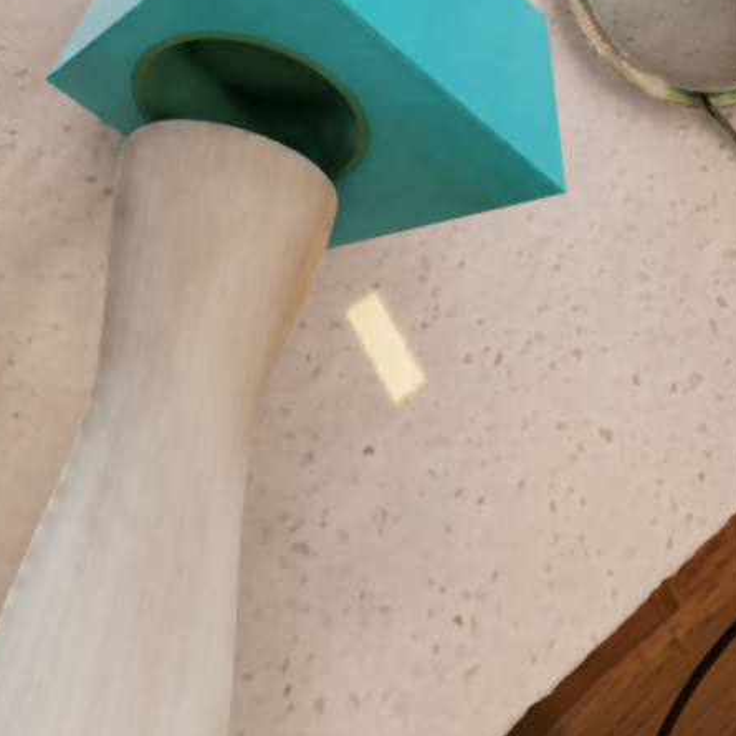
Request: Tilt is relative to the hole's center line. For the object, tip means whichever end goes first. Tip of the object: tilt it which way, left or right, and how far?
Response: 3° to the right
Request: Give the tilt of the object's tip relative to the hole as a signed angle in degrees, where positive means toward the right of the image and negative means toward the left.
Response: -3°
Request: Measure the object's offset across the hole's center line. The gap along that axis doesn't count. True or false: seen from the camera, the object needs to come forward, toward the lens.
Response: True
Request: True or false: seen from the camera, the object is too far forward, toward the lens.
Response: False
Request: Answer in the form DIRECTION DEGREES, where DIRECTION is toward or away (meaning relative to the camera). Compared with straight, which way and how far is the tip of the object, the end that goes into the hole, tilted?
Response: toward 9
